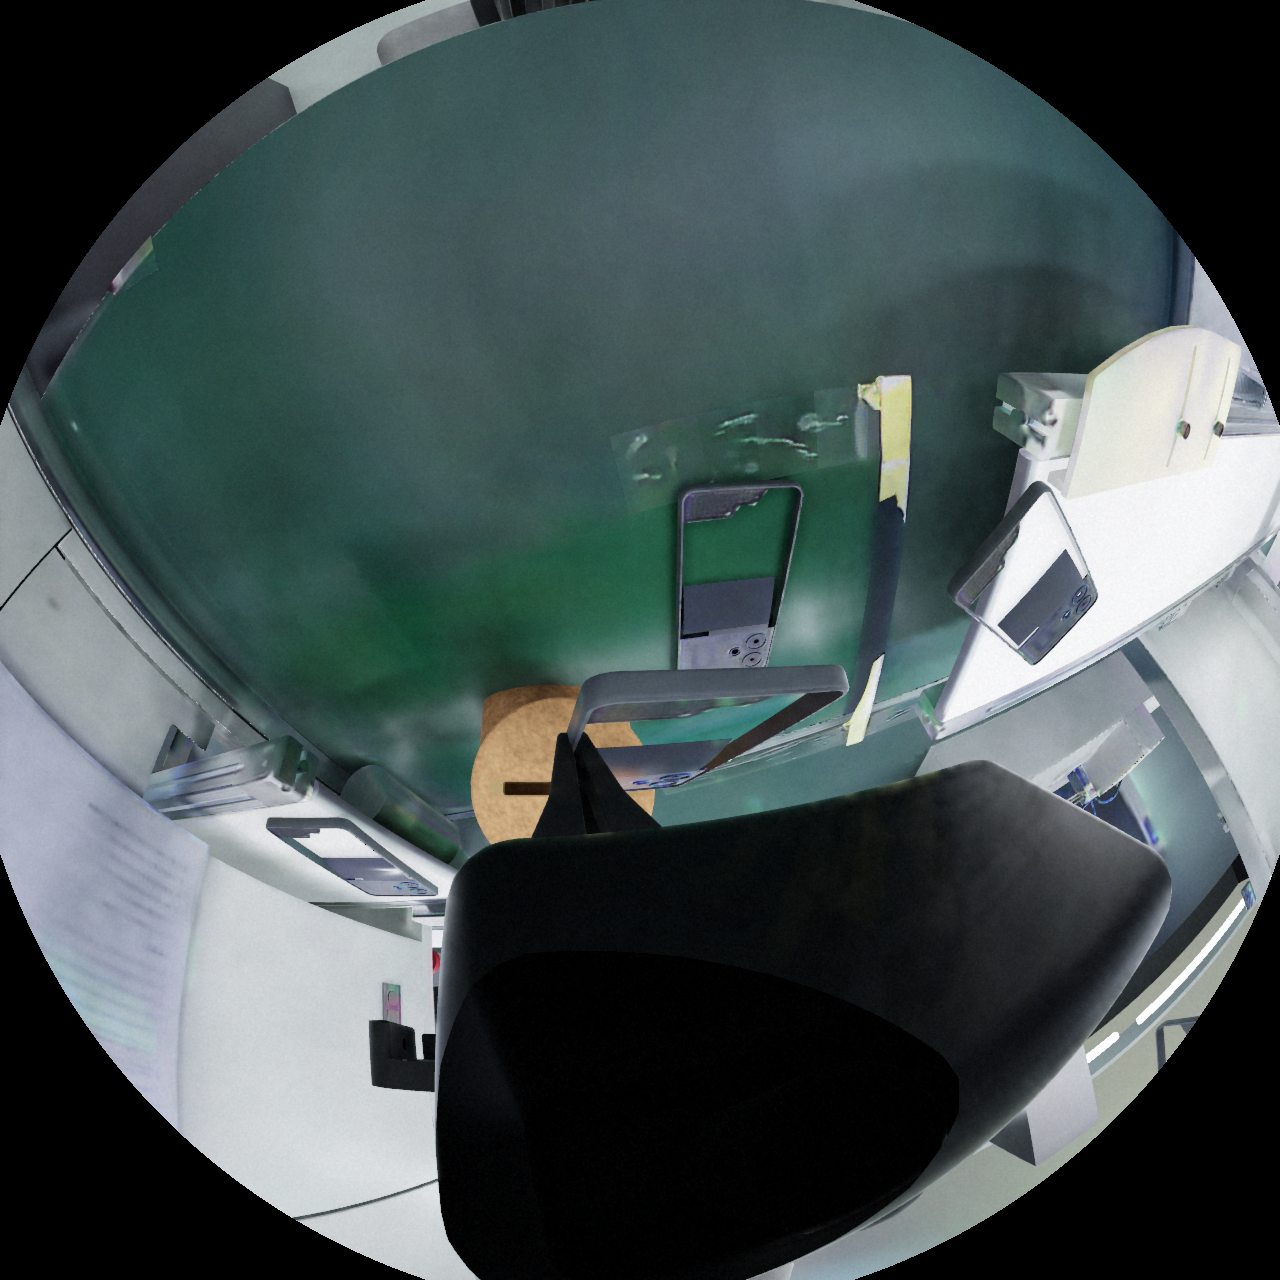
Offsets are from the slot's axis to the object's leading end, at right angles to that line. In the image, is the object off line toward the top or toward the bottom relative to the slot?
Toward the top

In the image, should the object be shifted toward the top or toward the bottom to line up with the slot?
Toward the bottom

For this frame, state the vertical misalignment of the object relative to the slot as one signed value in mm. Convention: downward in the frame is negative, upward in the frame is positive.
+1.5 mm

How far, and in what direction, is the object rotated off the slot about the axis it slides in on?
2.2 degrees counterclockwise

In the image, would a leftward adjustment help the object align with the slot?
Yes

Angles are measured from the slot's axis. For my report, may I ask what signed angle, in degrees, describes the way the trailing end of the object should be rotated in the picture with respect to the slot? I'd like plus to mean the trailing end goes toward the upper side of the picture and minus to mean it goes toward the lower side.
-8.7°
